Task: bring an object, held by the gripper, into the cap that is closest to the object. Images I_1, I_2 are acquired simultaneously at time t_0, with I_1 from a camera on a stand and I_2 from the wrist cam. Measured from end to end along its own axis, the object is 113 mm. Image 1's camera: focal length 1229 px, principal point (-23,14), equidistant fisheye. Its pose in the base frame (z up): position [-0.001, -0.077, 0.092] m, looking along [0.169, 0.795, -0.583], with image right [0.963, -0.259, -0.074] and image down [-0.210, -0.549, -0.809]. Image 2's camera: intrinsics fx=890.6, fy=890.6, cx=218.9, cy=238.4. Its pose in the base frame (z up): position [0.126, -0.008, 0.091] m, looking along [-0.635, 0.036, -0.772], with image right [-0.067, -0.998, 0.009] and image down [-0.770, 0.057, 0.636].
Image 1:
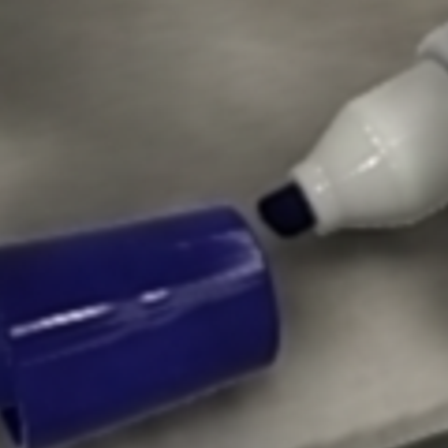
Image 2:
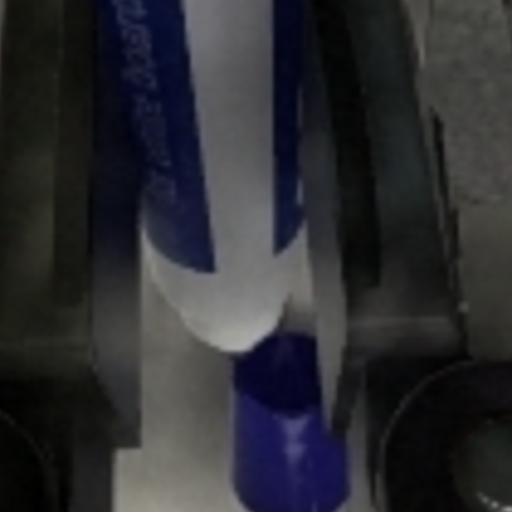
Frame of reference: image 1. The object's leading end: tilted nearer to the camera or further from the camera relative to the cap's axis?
further
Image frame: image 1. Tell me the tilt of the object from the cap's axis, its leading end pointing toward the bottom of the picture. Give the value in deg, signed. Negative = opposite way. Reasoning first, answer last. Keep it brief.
Leading end at (260,221)
10 mm back along its center line: (353,172)
If it were straight, that would be at (353,194)
The difference has a component of 20.0 px toward the top of the picture
At about 10.49 px/mm, that's 20.0 / 10.49 = 1.9 mm
Its tail end leans asin(1.9 / 10) = 11° that way, so its leading end points toward the bottom of the picture
=> 11
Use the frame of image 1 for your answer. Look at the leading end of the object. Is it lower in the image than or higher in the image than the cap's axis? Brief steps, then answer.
Leading end at (260,221), cap at (243,286)
Gap along the axis ≈ 4.6 mm
Pushed straight in, it lands at (215,234)
Its miss has a component of 57.4 px toward the top of the picture
Scale that way ≈ 10.98 px/mm
Offset = 57.4 / 10.98 = 5.2 mm
=> higher
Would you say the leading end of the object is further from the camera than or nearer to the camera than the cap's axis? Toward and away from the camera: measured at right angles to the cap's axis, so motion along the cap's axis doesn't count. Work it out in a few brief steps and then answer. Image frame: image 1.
Image 1: leading end at (260,221), cap at (243,286)
Image 2: leading end at (238,351), cap at (288,371)
Let g be the gap along the axis, d the offset away from image 1's camera, and s the offset downward in image 1
s ≈ -5.2 mm
In image 1 it looks 3.1 mm out along the axis: 0.95 g - 0.32 d - 0.01 s = 3.1
In image 2 it looks 2.7 mm out along the axis: 0.67 g + 0.55 d + 0.5 s = 2.7
Solving: g = 4.6 mm, d = 4.1 mm
=> further
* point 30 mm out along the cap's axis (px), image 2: (283,194)
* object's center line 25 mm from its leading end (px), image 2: (229,252)
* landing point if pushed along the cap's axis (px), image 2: (240,375)
